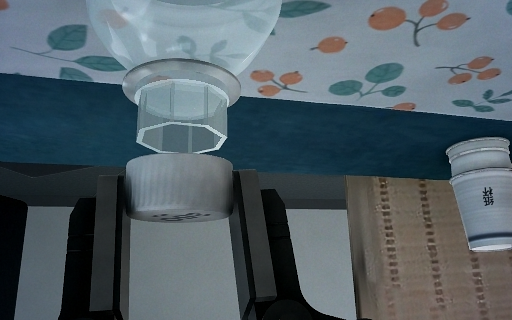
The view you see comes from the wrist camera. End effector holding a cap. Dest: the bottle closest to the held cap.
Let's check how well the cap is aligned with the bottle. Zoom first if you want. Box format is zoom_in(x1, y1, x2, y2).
zoom_in(90, 90, 270, 270)
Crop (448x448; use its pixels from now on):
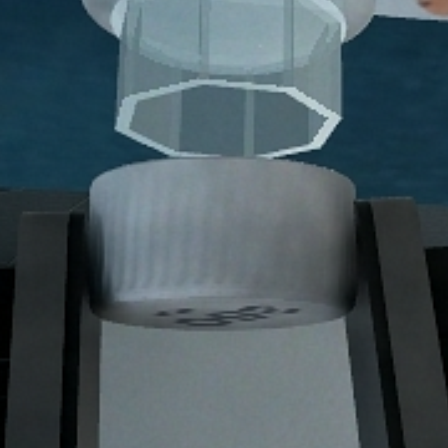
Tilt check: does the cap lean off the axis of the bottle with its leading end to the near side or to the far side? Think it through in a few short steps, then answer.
If it were straight, the cap would be seen about 72° from end-on
It's seen about 76° from end-on
Its tail end leans 76 - 72 = 4° to the far side, so its leading end points to the near side
Answer: Near side
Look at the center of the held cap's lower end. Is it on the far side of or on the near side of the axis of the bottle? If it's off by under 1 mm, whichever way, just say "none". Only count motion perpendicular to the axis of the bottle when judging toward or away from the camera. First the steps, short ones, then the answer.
Leading end at (225, 188), bottle at (227, 123)
Gap along the axis ≈ 4.0 mm
Pushed straight on, it lands at (225, 155)
Its miss has a component of 32.1 px to the far side
Scale that way ≈ 3.17 px/mm
Offset = 32.1 / 3.17 = 10.1 mm
Answer: Far side
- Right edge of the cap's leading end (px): (354, 189)
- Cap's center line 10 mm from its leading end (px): (224, 275)
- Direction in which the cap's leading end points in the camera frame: [-0.03, -0.97, 0.24]
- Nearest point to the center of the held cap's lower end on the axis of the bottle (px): (226, 158)
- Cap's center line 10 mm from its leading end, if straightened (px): (223, 274)
